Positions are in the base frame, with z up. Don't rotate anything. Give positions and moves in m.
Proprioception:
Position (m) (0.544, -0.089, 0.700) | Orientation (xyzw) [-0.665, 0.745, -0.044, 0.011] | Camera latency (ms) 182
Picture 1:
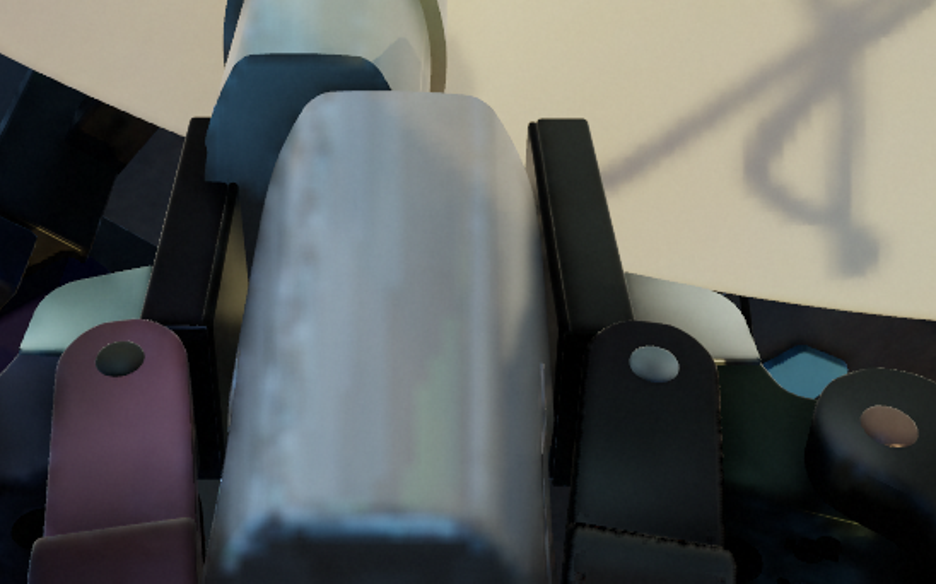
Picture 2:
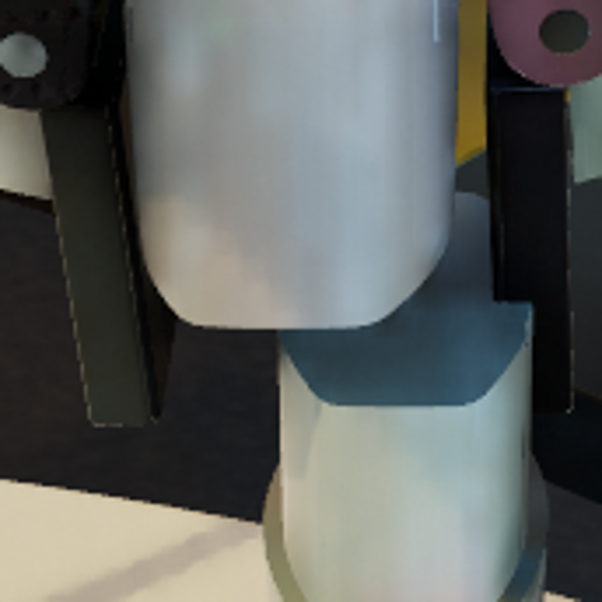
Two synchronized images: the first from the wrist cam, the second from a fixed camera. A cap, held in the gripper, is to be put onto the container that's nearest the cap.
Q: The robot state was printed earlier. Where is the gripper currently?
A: (0.544, -0.089, 0.700)
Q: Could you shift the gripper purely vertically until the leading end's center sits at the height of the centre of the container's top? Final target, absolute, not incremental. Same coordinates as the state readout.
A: (0.544, -0.089, 0.692)
